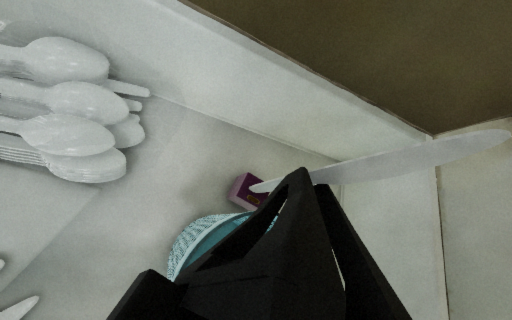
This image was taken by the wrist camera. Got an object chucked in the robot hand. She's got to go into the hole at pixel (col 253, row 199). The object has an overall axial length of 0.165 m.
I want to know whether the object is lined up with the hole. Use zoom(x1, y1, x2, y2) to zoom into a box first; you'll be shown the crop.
zoom(210, 150, 310, 250)
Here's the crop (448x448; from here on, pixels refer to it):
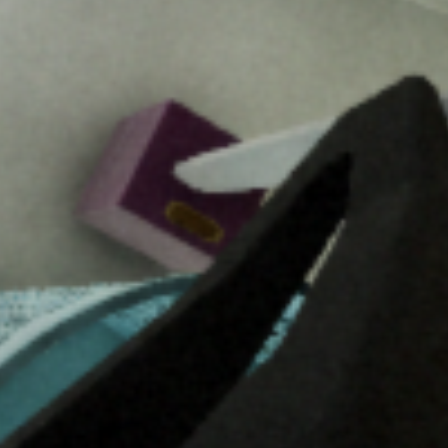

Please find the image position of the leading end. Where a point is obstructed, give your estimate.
x=188, y=179

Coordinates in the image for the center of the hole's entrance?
x=194, y=222

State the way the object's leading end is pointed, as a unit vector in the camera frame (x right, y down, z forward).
[-0.40, 0.20, 0.89]

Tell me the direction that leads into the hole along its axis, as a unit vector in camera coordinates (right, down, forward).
[-0.41, 0.21, 0.89]

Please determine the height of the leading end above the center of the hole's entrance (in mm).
0.6 mm

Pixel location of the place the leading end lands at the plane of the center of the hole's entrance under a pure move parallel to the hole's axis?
x=187, y=179

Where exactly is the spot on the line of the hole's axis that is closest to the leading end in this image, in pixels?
x=195, y=222

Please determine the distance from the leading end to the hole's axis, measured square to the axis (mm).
9.1 mm
